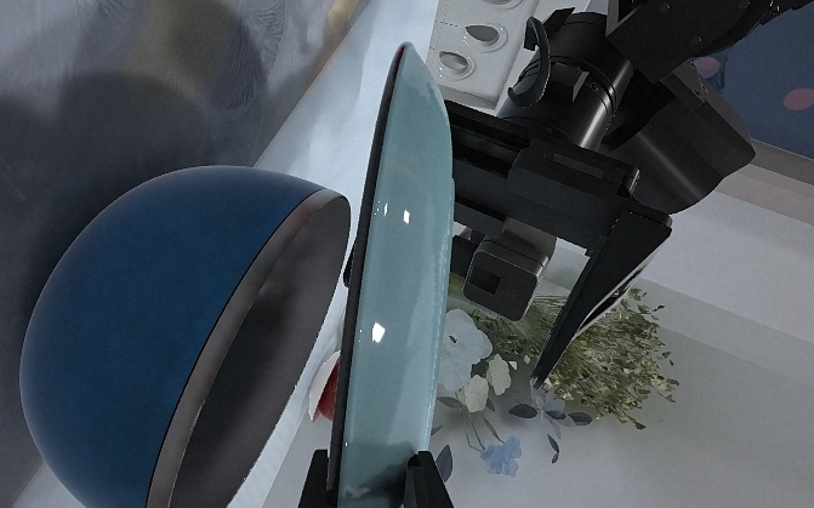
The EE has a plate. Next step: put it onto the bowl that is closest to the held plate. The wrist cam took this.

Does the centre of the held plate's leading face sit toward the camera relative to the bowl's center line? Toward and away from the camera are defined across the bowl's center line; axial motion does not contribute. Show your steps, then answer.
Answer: Leading end at (377, 306), bowl at (278, 361)
Gap along the axis ≈ 23.7 mm
Pushed straight on, it lands at (317, 281)
Its miss has a component of 2.3 px away from the camera
Scale that way ≈ 0.55 px/mm
Offset = 2.3 / 0.55 = 4.2 mm
Answer: no
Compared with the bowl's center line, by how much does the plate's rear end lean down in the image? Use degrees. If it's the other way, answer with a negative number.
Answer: -15
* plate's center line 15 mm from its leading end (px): (419, 312)
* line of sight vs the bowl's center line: 79°
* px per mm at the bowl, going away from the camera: 0.6
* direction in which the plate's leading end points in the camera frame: [-0.99, -0.11, 0.09]
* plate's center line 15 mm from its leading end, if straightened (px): (417, 323)
